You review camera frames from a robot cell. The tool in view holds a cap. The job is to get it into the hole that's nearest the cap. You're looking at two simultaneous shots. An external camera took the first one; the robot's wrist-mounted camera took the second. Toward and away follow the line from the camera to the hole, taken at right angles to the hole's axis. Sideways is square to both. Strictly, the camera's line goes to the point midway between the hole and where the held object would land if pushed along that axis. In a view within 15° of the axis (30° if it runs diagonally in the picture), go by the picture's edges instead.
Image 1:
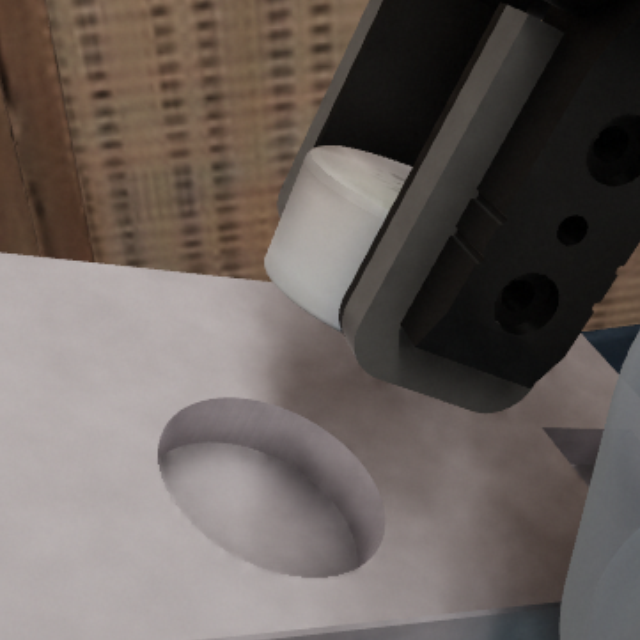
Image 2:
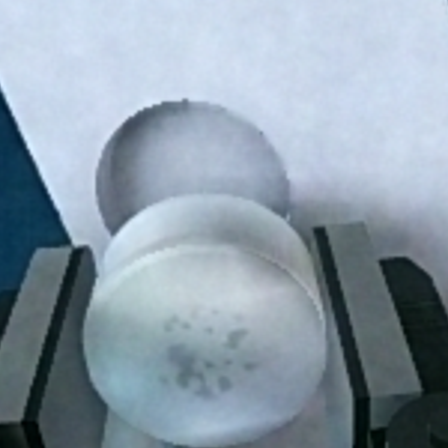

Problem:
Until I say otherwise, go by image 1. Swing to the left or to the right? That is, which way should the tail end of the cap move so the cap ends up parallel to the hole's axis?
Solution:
right
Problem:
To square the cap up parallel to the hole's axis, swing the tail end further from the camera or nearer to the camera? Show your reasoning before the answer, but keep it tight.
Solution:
Leading end at [375, 304]
10 mm back along its center line: [408, 232]
If it were straight, that would be at [411, 238]
The difference has a component of 5.0 px further from the camera
At about 3.21 px/mm, that's 5.0 / 3.21 = 1.6 mm
Its tail end leans asin(1.6 / 10) = 9° that way, so its leading end points nearer to the camera
Answer: nearer
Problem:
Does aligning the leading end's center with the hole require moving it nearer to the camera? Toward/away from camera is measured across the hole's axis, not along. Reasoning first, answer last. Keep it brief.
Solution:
Image 1: leading end at [375, 304], hole at [274, 480]
Image 2: leading end at [207, 295], hole at [190, 196]
Let g be the gap along the axis, d the offset away from image 1's camera, and s the offset to the right in image 1
s ≈ 0.6 mm
In image 1 it looks 25.3 mm out along the axis: 0.78 g + 0.62 d = 25.3
In image 2 it looks 8.4 mm across the axis (right is positive): 0.99 d + 0.11 s = 8.4
Solving: g = 25.7 mm, d = 8.4 mm
Answer: yes
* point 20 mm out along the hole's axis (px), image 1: [336, 366]
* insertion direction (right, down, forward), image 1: [-0.37, 0.75, 0.55]
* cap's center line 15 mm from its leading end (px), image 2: [204, 355]
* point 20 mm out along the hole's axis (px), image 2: [161, 249]
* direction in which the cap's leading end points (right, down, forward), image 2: [0.01, -0.48, 0.88]
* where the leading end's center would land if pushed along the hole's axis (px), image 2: [237, 219]
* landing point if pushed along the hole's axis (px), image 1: [296, 449]
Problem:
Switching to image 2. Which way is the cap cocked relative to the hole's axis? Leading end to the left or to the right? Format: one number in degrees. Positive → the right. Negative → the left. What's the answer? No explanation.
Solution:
-9
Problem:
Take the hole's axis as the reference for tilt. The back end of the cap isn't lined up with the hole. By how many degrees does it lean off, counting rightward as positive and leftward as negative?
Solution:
+9°
